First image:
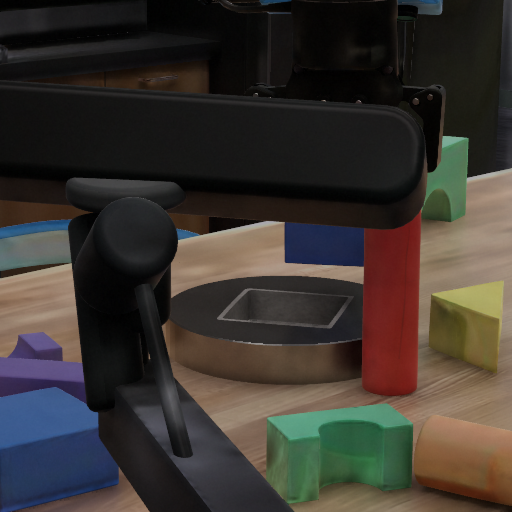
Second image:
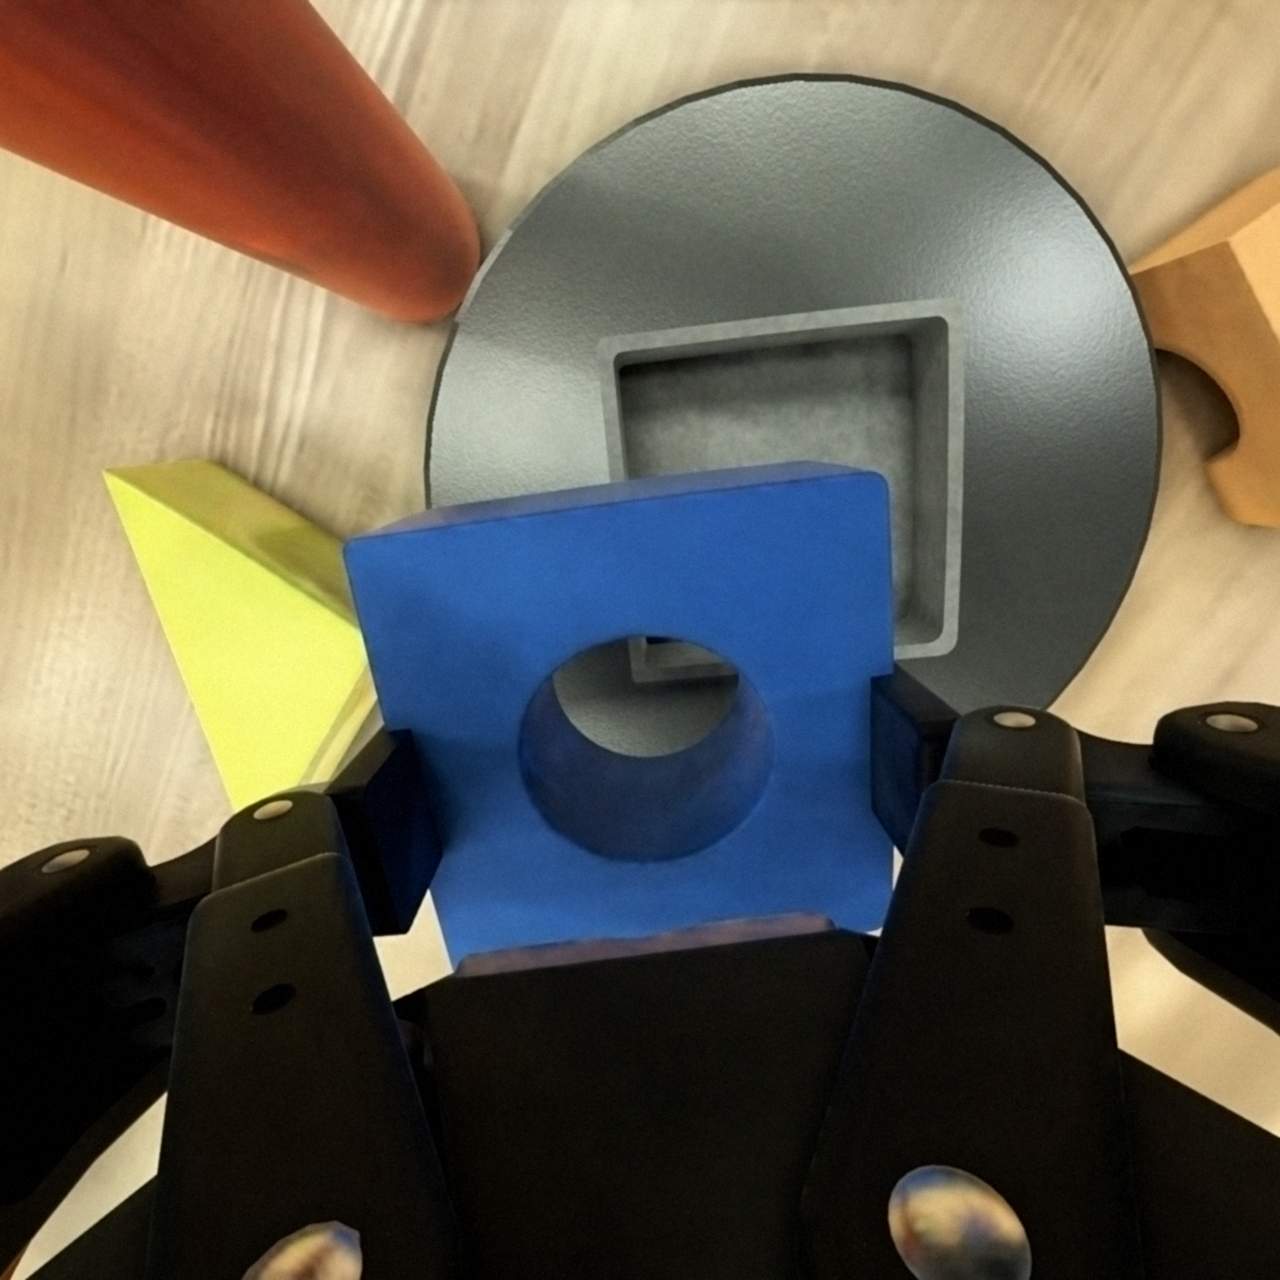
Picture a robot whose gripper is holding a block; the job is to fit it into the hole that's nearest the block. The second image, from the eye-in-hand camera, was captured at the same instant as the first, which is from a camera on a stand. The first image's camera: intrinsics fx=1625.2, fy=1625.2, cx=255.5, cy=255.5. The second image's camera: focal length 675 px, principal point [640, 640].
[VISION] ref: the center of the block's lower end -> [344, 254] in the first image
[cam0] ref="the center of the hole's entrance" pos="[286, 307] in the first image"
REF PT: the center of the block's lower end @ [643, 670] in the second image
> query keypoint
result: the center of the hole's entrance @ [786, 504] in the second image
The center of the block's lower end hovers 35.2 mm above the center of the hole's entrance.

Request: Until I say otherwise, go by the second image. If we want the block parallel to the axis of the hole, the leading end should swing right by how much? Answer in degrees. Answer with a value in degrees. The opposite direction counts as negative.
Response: +1.3
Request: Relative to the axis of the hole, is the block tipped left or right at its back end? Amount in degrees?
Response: right, 1.3°
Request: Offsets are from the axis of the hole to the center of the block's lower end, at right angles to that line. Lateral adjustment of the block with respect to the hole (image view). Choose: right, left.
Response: Right
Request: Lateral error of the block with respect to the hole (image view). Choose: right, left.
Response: Left
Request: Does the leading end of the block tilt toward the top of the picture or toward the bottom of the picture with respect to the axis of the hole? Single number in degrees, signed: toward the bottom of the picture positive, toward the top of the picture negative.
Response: -2.3
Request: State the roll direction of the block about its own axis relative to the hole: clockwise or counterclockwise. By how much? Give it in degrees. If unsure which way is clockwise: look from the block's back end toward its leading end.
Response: counterclockwise, 1.4°
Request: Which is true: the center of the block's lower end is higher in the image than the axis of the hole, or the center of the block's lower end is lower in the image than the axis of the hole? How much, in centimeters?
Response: lower, 3.10 cm
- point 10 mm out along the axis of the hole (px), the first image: [286, 294]
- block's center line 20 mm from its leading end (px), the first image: [345, 227]
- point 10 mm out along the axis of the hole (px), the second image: [794, 507]
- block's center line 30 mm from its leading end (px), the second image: [644, 734]
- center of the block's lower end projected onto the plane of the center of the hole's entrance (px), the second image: [646, 627]
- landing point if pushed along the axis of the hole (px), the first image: [343, 301]
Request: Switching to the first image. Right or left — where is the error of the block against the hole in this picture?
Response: Right
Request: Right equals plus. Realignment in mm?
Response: -41.7 mm
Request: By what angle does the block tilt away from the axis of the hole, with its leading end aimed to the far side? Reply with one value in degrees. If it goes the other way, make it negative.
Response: -2.6
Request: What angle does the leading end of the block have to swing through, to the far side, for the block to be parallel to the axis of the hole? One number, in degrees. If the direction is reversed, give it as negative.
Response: +2.6
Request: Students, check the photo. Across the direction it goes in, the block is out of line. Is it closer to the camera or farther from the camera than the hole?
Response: Farther
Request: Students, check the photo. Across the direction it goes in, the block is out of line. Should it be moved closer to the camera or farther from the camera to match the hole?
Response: Closer
